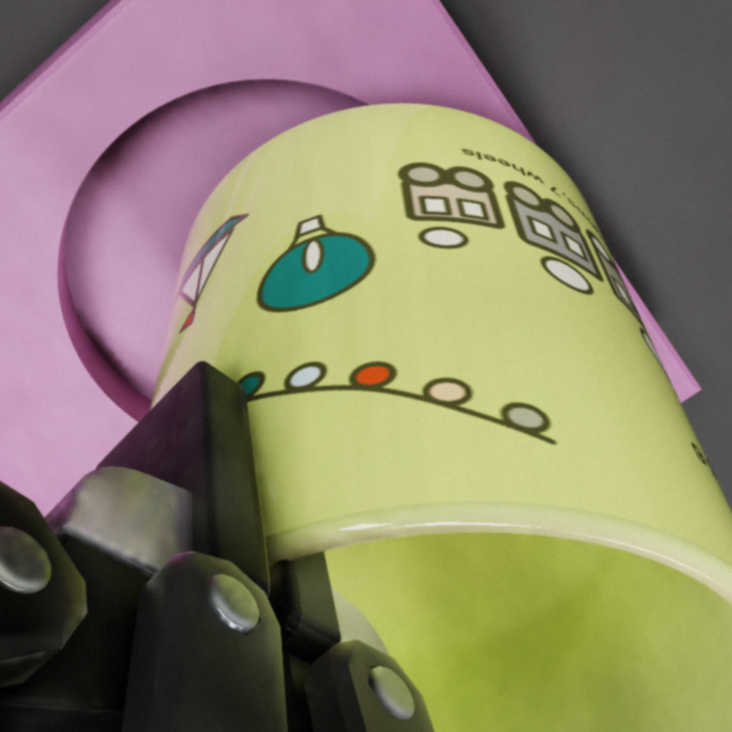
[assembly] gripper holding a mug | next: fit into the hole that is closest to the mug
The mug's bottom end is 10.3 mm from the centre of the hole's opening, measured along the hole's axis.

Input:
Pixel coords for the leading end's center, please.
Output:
[389, 297]
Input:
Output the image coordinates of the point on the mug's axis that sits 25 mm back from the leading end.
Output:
[398, 376]
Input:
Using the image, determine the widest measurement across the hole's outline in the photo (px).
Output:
410 px
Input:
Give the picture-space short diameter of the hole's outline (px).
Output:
376 px
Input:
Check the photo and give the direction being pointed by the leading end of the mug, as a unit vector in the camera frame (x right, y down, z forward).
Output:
[-0.02, -0.64, 0.77]
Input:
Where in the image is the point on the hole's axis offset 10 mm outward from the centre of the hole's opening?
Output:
[272, 308]
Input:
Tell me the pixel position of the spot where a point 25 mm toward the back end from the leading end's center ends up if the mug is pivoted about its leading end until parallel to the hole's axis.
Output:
[415, 354]
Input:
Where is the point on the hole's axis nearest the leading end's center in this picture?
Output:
[272, 309]
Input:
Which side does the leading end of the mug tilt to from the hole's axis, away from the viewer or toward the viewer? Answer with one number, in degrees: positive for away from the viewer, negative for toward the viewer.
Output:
-9
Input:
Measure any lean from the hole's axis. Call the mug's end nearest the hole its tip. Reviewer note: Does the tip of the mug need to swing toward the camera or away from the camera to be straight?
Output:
The tip needs to swing 9° away from the camera.
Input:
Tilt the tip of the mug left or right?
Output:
Left
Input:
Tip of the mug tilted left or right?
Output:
Right
